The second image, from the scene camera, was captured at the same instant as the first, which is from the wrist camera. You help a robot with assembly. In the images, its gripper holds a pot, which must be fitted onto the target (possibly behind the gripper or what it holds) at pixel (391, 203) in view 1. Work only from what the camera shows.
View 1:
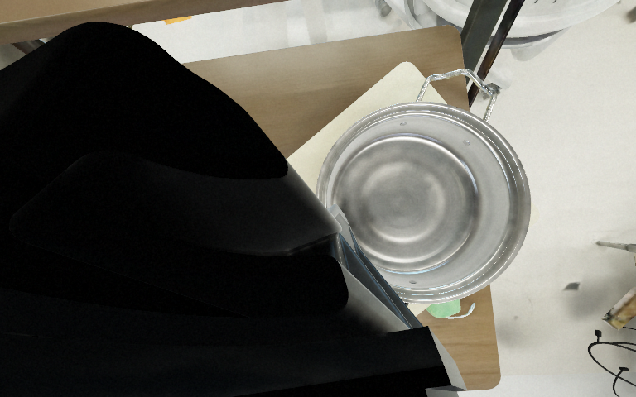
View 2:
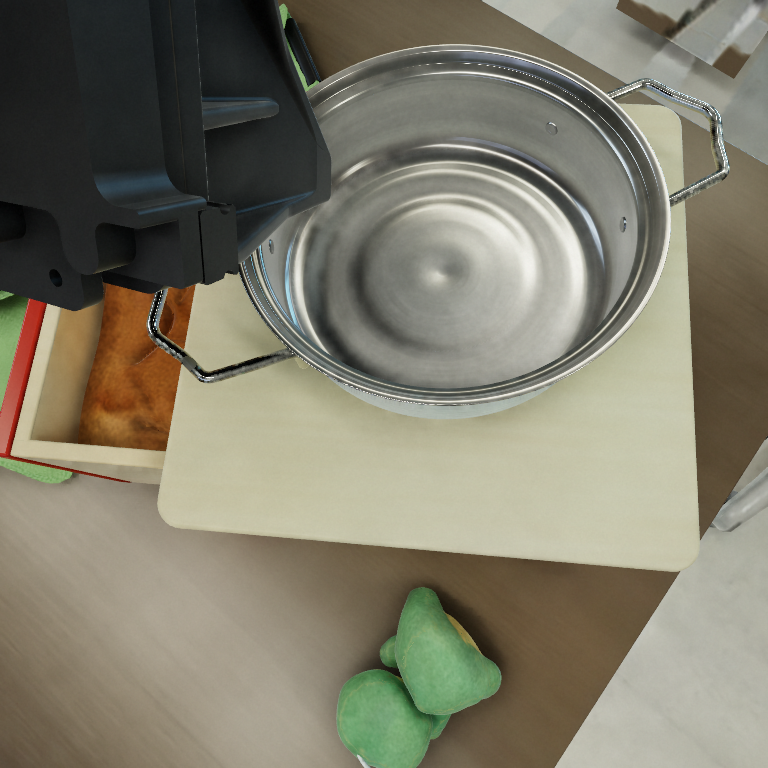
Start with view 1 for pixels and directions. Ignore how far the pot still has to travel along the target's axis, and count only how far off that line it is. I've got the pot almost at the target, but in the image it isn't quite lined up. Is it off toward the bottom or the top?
top
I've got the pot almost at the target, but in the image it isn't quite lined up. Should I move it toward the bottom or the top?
bottom
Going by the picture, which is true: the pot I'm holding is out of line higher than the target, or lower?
higher
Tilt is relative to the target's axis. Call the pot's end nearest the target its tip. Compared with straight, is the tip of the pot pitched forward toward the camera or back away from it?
The tip is pitched back away from the camera.
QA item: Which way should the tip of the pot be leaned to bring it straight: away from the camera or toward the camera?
The tip should be leaned 6.6° toward the camera.
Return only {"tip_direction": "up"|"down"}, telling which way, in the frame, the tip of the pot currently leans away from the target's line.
{"tip_direction": "down"}
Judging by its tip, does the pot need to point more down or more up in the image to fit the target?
up
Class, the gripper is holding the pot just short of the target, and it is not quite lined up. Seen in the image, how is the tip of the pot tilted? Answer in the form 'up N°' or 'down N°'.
down 2.9°
